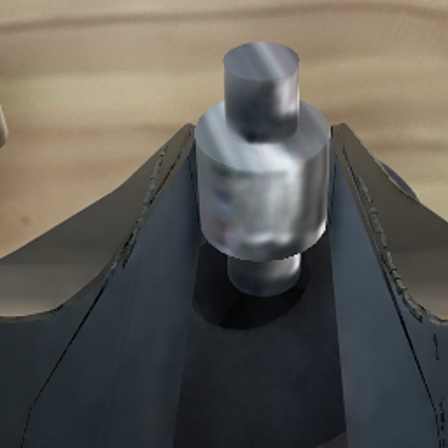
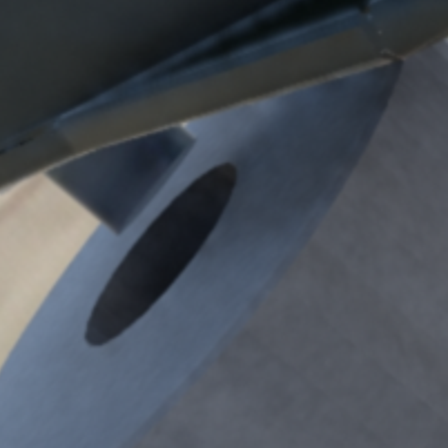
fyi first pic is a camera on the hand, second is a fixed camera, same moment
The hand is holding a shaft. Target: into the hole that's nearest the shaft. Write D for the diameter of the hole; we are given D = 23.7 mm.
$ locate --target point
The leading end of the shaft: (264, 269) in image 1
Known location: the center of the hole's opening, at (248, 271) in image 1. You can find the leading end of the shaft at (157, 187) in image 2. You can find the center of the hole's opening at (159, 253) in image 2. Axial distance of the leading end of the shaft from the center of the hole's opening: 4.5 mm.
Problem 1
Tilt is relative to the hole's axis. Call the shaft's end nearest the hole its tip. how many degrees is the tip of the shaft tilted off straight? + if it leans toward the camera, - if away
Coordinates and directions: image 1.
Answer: +7.1°
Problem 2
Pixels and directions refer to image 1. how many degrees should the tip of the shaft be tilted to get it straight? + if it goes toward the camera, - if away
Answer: -7.1°
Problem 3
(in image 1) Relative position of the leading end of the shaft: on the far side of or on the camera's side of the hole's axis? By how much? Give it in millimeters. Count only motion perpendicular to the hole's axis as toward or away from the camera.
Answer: camera's side, 4.4 mm
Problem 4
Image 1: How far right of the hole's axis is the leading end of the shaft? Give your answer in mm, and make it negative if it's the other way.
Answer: +2.7
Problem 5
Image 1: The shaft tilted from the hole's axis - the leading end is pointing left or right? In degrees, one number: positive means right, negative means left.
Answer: -14.0
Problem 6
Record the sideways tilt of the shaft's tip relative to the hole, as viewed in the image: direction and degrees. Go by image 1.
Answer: Left, 14.0°
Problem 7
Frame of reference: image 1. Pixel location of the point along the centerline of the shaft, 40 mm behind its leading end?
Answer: (261, 77)
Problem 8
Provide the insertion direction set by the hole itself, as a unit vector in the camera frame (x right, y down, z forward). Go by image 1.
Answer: [0.19, 0.77, 0.61]
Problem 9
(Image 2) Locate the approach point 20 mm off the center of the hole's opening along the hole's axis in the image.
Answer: (6, 130)
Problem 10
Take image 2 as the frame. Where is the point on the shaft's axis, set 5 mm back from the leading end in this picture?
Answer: (119, 156)
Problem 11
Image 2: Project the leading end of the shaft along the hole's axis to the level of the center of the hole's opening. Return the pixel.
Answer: (190, 214)
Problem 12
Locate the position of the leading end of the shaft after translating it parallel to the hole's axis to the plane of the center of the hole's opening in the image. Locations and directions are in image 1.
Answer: (269, 284)
